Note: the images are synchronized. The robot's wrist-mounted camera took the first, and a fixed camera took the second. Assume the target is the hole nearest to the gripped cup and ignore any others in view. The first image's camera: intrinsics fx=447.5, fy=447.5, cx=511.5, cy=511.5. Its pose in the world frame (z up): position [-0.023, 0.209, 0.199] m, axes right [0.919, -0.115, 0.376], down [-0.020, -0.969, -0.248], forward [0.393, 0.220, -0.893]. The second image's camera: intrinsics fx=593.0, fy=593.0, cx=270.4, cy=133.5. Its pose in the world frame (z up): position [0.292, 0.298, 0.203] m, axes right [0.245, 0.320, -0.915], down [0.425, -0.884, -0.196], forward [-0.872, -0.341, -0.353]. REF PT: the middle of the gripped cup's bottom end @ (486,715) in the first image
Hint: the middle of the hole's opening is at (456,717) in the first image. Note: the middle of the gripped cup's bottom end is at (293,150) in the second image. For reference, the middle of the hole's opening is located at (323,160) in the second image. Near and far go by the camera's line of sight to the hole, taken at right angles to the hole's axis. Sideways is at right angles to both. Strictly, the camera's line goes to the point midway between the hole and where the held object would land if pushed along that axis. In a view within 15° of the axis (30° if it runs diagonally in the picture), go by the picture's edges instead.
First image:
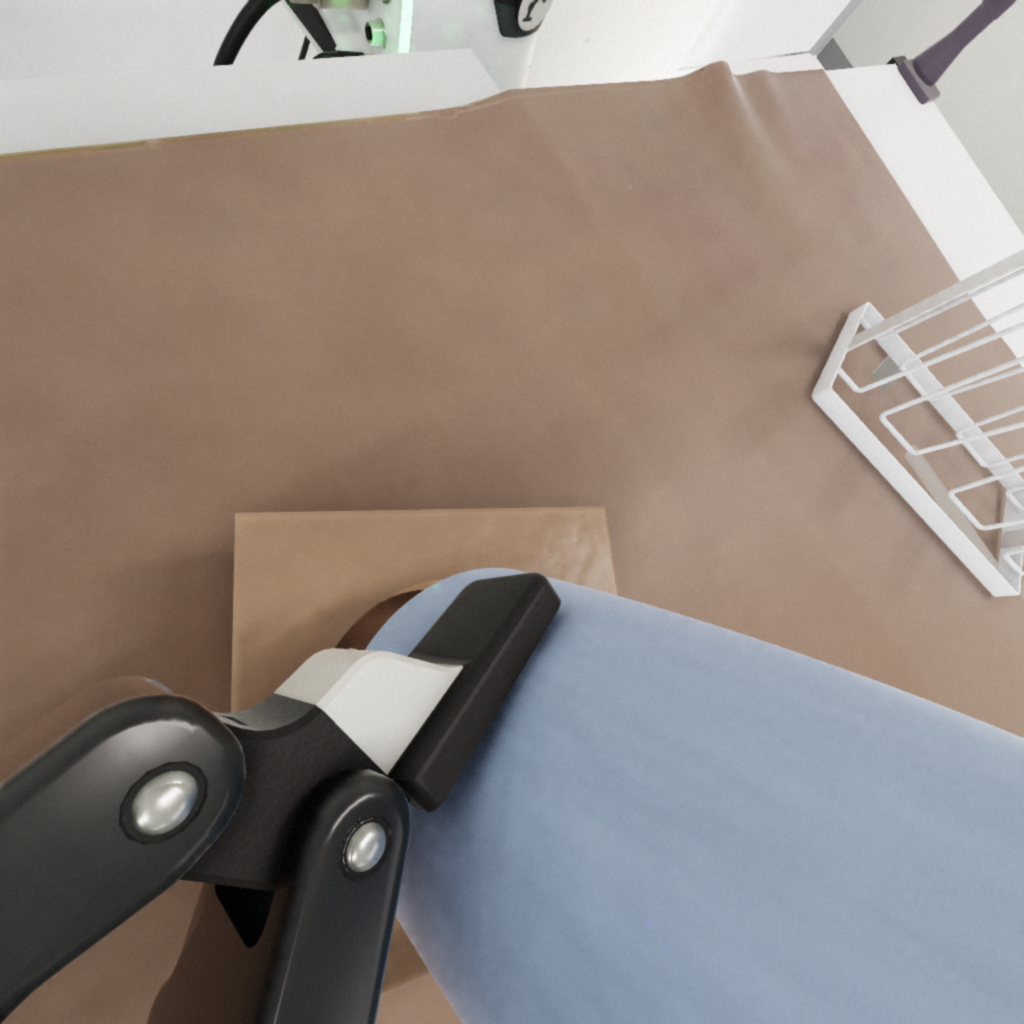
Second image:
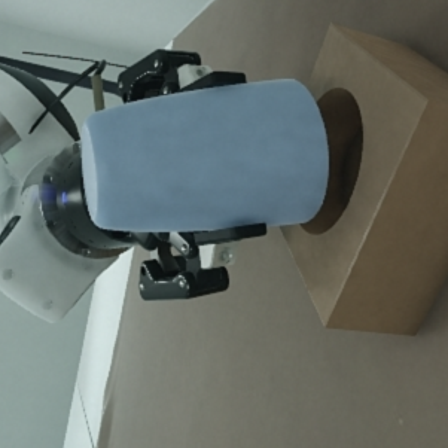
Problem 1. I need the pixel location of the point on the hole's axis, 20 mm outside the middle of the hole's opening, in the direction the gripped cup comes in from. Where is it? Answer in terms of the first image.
(476,729)
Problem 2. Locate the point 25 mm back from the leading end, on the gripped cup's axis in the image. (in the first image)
(543,755)
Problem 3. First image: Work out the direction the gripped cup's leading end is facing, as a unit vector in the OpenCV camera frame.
[-0.55, 0.03, 0.83]
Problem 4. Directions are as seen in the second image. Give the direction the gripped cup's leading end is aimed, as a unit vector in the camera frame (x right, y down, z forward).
[0.90, -0.08, 0.42]
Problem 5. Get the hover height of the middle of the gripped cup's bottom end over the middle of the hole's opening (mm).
21
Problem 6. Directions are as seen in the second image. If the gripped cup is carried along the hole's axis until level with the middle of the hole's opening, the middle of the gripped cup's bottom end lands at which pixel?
(327,157)
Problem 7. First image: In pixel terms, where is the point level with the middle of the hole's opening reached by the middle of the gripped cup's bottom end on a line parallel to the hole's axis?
(464,704)
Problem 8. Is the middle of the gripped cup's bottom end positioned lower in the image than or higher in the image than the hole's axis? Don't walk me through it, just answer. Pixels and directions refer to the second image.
Higher
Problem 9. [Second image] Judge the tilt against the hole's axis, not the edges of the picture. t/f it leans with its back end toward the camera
true
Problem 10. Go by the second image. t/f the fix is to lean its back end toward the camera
false
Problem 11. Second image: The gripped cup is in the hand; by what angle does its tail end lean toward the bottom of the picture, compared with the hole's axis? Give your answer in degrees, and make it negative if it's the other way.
16
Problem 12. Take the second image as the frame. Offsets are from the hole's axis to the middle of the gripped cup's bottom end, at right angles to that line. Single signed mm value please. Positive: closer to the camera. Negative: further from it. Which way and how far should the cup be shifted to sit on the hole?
-4
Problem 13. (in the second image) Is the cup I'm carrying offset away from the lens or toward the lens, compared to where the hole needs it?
It's offset toward the lens.
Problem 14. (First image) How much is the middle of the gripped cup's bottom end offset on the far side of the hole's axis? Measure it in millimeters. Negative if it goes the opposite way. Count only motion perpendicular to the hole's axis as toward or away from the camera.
1
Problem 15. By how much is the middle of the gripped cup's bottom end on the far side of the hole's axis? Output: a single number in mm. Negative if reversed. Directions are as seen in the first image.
1
